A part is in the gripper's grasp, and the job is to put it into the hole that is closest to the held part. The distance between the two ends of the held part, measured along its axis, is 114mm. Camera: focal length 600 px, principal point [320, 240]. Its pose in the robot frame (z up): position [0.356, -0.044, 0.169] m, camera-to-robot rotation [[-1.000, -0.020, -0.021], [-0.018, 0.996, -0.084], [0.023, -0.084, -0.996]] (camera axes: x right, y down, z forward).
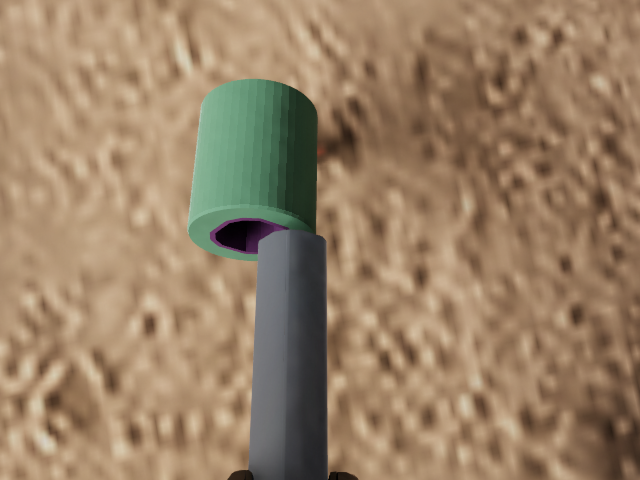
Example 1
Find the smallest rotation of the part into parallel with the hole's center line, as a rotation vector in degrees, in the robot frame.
[1, 0, -1]

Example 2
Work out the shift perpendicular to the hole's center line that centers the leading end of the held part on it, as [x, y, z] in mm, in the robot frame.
[7.9, 1.7, -4.7]

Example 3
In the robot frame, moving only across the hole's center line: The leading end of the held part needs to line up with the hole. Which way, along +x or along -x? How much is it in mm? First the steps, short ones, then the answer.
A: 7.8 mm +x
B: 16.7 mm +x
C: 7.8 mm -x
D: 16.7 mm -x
Move right ≈ -7.5 mm, along [-1.00, 0.02, -0.06]
Move to the far side ≈ 5.5 mm, along [0.06, 0.34, -0.94]
x: -7.5 × -1.0 + 5.5 × 0.06 = 7.8 mm
Answer: A

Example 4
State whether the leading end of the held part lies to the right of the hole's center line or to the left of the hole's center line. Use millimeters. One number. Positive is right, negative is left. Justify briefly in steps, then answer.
Leading end at [292, 244], hole at [252, 237]
Gap along the axis ≈ 3.5 mm
Pushed straight in, it lands at [292, 226]
Its miss has a component of 40.2 px right
Scale that way ≈ 5.33 px/mm
Offset = 40.2 / 5.33 = 7.5 mm
Answer: 7.5

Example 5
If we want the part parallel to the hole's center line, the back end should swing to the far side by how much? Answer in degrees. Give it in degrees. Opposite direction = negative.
-1

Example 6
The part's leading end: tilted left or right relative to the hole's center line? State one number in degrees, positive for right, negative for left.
-1

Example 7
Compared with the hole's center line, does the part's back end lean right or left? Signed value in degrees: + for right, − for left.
1

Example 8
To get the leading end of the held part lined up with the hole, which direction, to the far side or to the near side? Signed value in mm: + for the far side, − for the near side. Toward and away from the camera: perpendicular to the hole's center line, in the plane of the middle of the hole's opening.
5.5

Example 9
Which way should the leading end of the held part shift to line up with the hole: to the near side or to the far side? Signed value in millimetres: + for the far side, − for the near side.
5.5
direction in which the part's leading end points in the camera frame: [0.00, -0.91, 0.41]
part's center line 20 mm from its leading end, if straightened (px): [288, 352]
